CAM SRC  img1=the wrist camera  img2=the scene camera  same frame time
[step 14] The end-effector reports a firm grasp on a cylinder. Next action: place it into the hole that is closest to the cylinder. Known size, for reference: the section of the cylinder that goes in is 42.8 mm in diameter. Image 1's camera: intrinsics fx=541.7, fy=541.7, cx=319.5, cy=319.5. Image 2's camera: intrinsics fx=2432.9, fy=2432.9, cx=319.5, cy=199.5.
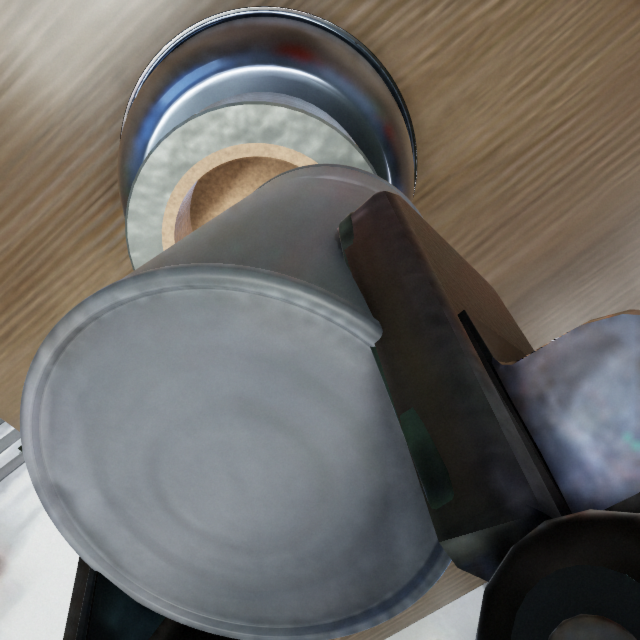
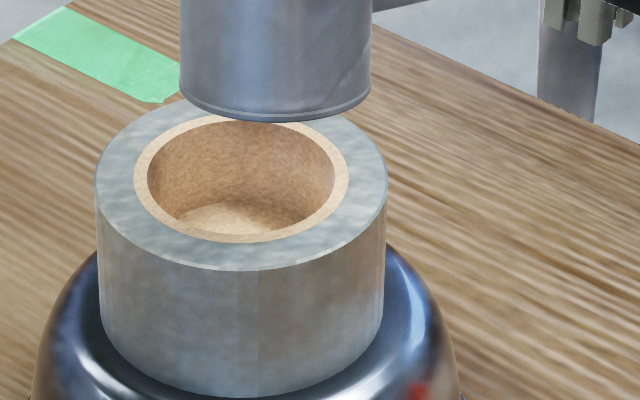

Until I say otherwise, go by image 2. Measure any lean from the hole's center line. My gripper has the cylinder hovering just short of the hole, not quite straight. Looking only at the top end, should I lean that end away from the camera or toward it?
Toward the camera.
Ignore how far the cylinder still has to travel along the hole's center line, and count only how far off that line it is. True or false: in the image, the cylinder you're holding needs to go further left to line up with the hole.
True
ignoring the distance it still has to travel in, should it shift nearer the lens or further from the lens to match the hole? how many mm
further from the lens, 14.2 mm
